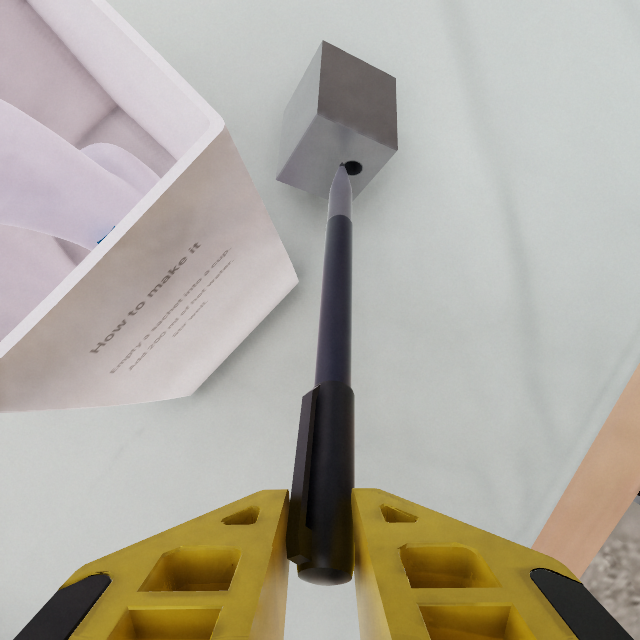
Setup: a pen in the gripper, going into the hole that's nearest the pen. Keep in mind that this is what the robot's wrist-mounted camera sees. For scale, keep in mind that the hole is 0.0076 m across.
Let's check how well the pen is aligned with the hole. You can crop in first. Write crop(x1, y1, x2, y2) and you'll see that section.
crop(270, 90, 430, 250)
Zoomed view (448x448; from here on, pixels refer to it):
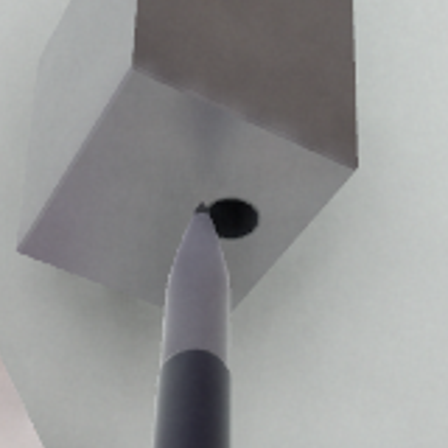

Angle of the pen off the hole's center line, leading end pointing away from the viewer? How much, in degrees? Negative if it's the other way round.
18

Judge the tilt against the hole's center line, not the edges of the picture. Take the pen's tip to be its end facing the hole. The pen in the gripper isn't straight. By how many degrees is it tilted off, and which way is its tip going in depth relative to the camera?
18°, tip away from the camera

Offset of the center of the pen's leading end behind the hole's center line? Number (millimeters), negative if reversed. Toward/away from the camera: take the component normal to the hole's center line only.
-6

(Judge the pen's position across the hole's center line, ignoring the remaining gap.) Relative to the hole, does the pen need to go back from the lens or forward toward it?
Back from the lens, 6 mm.
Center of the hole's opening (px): [230, 219]
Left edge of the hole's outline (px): [203, 218]
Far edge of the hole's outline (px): [229, 238]
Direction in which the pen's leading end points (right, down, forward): [0.06, -0.71, 0.70]
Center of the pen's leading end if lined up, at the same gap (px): [230, 234]
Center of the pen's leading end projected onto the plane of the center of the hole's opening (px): [202, 188]
